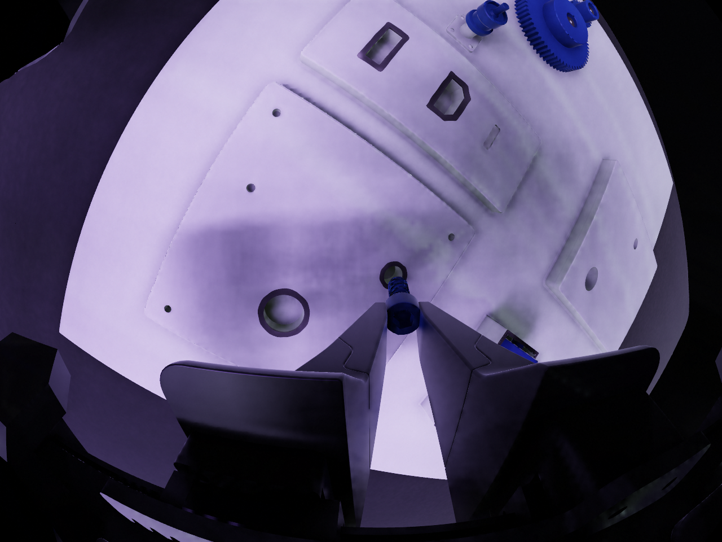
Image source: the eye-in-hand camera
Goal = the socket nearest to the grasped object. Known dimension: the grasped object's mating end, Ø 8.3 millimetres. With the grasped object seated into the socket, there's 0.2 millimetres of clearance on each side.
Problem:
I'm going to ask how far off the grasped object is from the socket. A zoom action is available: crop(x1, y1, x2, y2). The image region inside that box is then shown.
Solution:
crop(370, 250, 470, 350)
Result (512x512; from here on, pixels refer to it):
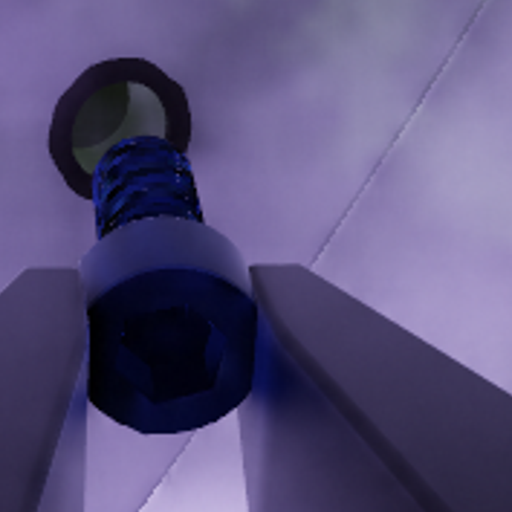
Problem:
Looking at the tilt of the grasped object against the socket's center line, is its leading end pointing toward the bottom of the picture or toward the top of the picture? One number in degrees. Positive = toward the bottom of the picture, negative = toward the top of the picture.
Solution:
-5
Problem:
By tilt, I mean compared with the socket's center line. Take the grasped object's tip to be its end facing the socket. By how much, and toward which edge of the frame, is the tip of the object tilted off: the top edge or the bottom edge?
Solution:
5° toward the top edge
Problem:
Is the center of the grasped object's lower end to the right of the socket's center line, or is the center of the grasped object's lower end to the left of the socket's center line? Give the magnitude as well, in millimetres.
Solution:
Right, 0.3 mm
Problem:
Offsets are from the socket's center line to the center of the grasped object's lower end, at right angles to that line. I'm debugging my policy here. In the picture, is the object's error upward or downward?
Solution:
Downward
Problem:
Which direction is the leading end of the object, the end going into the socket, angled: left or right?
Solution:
right
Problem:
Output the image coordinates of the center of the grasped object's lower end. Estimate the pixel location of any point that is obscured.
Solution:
(142, 179)
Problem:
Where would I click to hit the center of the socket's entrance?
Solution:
(121, 132)
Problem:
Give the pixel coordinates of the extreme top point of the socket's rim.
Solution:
(122, 81)
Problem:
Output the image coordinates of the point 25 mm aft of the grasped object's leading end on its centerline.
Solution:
(166, 330)
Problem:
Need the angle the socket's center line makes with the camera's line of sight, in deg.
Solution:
27°
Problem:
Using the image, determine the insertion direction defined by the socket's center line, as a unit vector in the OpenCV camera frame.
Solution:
[-0.25, -0.27, 0.93]
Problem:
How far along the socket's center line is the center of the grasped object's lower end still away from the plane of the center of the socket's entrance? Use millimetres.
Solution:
4.3 mm
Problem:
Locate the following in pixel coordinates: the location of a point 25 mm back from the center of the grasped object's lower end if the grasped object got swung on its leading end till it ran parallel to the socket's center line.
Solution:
(273, 294)
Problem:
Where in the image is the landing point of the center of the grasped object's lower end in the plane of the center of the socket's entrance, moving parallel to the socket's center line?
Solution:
(123, 163)
